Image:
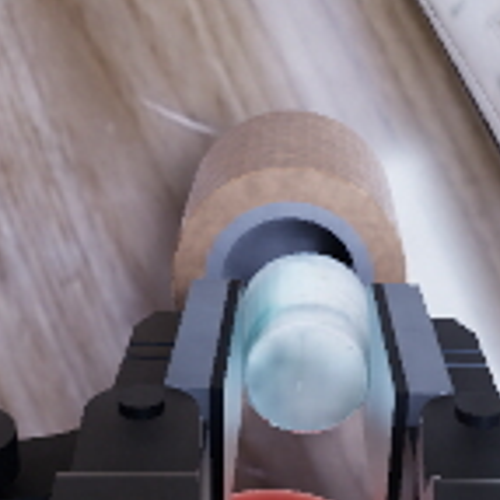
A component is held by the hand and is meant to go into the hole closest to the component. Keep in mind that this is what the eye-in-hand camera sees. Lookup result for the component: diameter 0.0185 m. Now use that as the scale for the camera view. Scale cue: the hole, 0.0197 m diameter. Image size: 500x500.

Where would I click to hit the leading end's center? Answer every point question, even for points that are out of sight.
(305, 313)
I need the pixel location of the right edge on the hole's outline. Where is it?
(357, 282)
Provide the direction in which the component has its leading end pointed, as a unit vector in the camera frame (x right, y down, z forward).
[0.01, -0.46, 0.89]
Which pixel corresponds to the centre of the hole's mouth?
(289, 281)
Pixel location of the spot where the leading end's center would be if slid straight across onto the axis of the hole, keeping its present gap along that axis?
(288, 294)
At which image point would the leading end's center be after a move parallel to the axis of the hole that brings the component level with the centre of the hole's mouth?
(305, 300)
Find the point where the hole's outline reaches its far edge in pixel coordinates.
(288, 342)
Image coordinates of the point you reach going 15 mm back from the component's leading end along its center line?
(306, 362)
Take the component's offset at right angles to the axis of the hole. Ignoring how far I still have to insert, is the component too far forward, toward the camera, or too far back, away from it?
It's too far back.
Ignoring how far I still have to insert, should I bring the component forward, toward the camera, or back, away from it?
I should bring it forward.
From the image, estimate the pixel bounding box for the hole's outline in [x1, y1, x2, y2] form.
[221, 217, 357, 342]
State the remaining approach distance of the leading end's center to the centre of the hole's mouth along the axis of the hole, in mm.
4.5 mm
